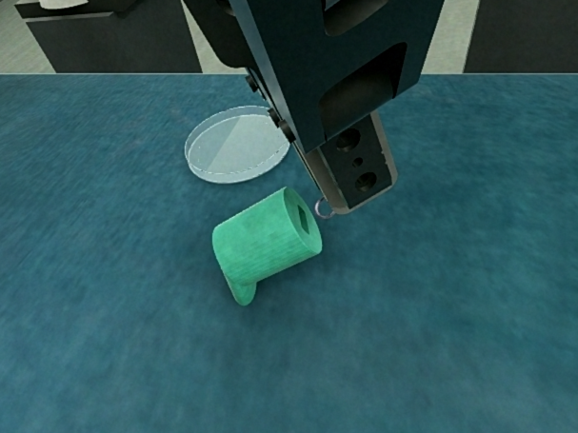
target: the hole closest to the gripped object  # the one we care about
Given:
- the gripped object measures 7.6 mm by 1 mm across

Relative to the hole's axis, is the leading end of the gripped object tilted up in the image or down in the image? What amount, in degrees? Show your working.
Leading end at (316, 214)
10 mm back along its center line: (339, 196)
If it were straight, that would be at (342, 201)
The difference has a component of 6.0 px up in the image
At about 2.94 px/mm, that's 6.0 / 2.94 = 2.0 mm
Its back end leans asin(2.0 / 10) = 12° that way, so its leading end points down in the image
Final answer: down, 12°
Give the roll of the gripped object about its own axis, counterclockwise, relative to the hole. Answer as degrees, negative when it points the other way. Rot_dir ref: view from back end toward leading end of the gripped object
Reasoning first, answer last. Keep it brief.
Across its leading end, its midline runs from (312, 208) to (321, 221)
Matched to the hole, that would run from (313, 209) to (319, 220)
So it's rolled about 23° counterclockwise
Final answer: 23
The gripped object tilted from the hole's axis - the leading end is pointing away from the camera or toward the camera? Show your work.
Leading end at (316, 214)
10 mm back along its center line: (339, 196)
If it were straight, that would be at (342, 201)
The difference has a component of 0.7 px away from the camera
At about 0.59 px/mm, that's 0.7 / 0.59 = 1.2 mm
Its back end leans asin(1.2 / 10) = 7° that way, so its leading end points toward the camera
Final answer: toward
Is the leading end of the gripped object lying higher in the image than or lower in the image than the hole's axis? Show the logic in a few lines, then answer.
Leading end at (316, 214), hole at (303, 219)
Gap along the axis ≈ 6.4 mm
Pushed straight in, it lands at (300, 223)
Its miss has a component of 2.0 px down in the image
Scale that way ≈ 2.75 px/mm
Offset = 2.0 / 2.75 = 0.7 mm
Final answer: lower
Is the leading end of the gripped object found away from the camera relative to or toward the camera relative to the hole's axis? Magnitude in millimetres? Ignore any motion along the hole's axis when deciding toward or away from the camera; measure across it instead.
toward, 4.6 mm
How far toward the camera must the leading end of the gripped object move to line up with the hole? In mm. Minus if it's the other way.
-4.6
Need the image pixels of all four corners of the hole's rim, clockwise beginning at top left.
(297, 203), (305, 211), (309, 236), (301, 227)
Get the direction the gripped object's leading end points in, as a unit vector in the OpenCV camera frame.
[-0.72, 0.60, 0.35]
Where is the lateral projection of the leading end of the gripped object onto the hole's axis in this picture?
(318, 211)
